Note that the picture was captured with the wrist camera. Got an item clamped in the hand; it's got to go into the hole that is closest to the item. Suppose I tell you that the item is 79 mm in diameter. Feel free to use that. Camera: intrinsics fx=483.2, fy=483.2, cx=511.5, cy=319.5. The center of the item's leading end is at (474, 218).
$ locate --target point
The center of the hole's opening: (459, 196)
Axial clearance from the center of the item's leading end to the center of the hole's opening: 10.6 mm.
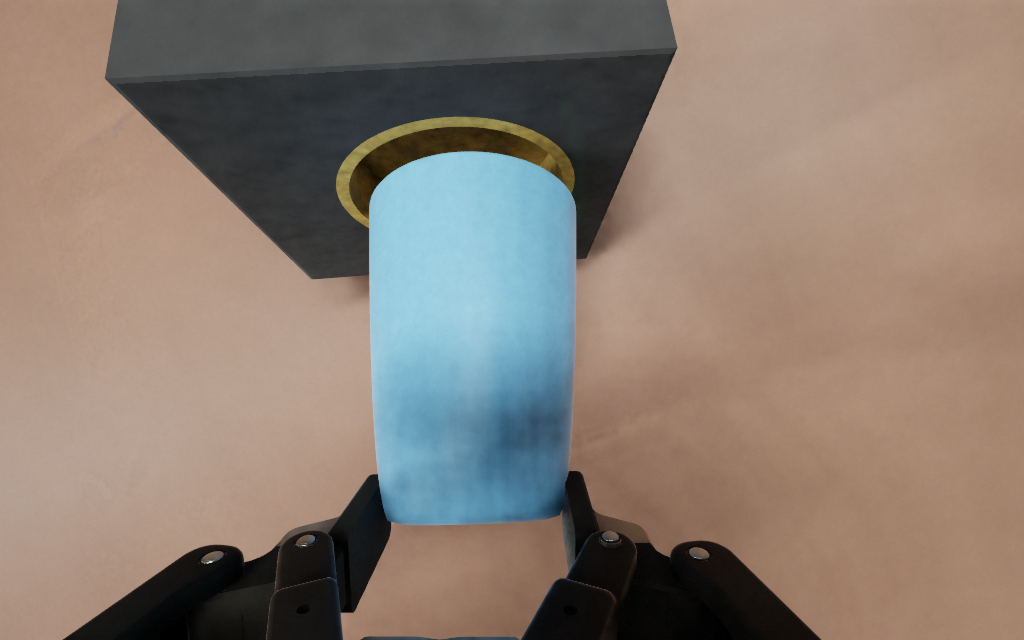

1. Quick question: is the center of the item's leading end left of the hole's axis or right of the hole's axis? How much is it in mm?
5 mm right

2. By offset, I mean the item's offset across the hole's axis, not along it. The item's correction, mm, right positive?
-5 mm

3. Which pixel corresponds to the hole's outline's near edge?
(452, 126)

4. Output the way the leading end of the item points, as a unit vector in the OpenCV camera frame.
[-0.03, -0.93, 0.36]

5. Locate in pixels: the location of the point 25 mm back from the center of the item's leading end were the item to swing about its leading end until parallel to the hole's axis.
(479, 278)

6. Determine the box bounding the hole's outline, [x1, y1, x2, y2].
[349, 126, 562, 241]

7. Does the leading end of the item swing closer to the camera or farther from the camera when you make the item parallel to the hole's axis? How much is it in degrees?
5° closer

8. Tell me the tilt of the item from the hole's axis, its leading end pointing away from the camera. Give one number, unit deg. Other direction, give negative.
5

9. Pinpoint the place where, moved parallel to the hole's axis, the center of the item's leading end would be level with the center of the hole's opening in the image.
(472, 195)

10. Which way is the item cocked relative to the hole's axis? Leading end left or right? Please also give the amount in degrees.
4° right

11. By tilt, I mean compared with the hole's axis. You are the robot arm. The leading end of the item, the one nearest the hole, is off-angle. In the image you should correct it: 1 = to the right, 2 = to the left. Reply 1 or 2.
2
